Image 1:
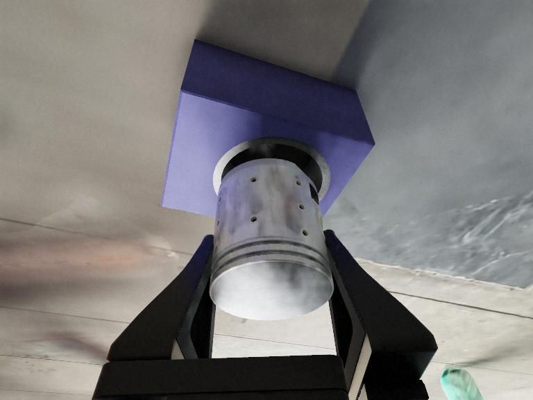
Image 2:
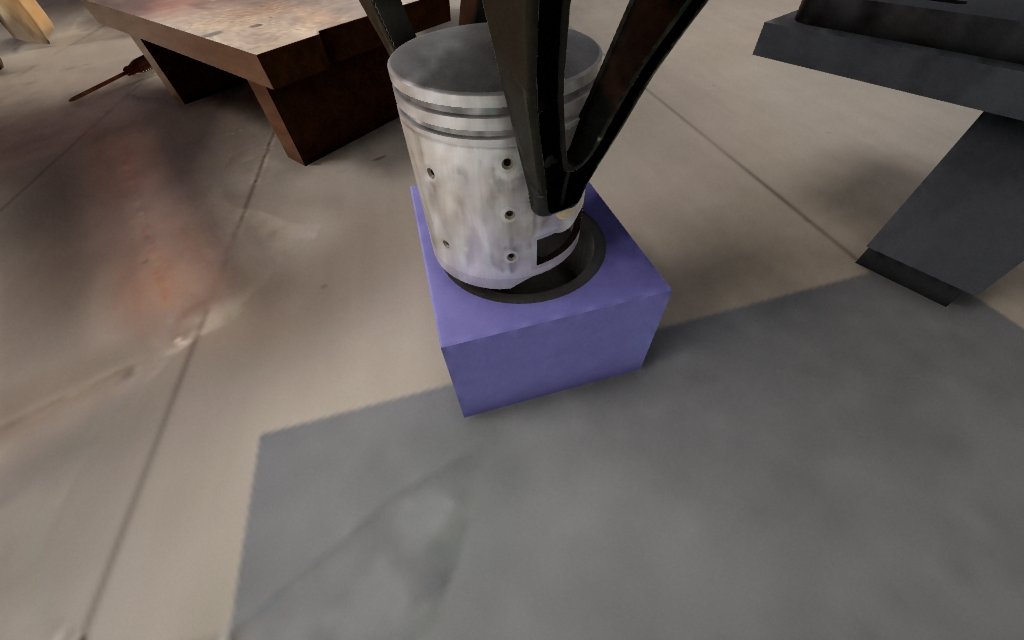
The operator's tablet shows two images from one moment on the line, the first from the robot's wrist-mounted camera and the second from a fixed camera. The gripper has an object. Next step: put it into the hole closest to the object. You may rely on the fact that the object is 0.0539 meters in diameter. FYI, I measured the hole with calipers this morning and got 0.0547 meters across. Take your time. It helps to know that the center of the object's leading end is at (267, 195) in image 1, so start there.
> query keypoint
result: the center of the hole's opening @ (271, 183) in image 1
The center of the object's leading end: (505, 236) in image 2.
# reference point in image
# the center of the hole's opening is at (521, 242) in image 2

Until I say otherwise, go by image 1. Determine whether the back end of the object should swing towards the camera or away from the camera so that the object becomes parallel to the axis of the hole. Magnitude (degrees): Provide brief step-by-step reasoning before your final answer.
Leading end at (267, 195)
50 mm back along its center line: (271, 276)
If it were straight, that would be at (269, 277)
The difference has a component of 0.3 px towards the camera
At about 1.13 px/mm, that's 0.3 / 1.13 = 0.3 mm
Its back end leans asin(0.3 / 50) = 0° that way
So: 0°
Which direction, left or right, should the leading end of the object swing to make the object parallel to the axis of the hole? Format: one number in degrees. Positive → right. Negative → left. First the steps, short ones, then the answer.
Leading end at (267, 195)
50 mm back along its center line: (271, 276)
If it were straight, that would be at (269, 277)
The difference has a component of 1.4 px right
At about 2.22 px/mm, that's 1.4 / 2.22 = 0.6 mm
Its back end leans asin(0.6 / 50) = 1° that way, so its leading end points left
So: 1
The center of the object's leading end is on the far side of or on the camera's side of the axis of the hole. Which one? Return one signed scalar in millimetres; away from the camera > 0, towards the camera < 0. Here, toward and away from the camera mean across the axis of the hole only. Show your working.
Image 1: leading end at (267, 195), hole at (271, 183)
Image 2: leading end at (505, 236), hole at (521, 242)
Let g be the gap along the axis, d the offset away from image 1's camera, and s the offset to the right in image 1
s ≈ -2.6 mm
In image 1 it looks 6.6 mm out along the axis: 0.71 g + 0.71 d + 0.01 s = 6.6
In image 2 it looks 2.2 mm out along the axis: 0.78 g - 0.37 d - 0.51 s = 2.2
Solving: g = 3.8 mm, d = 5.6 mm
So: 5.6
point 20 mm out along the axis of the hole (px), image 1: (272, 211)
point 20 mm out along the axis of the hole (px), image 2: (520, 195)
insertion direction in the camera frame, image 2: [0.05, 0.63, 0.77]
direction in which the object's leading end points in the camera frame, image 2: [0.03, 0.63, 0.78]
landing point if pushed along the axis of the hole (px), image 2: (506, 244)
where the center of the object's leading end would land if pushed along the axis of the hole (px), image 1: (267, 191)
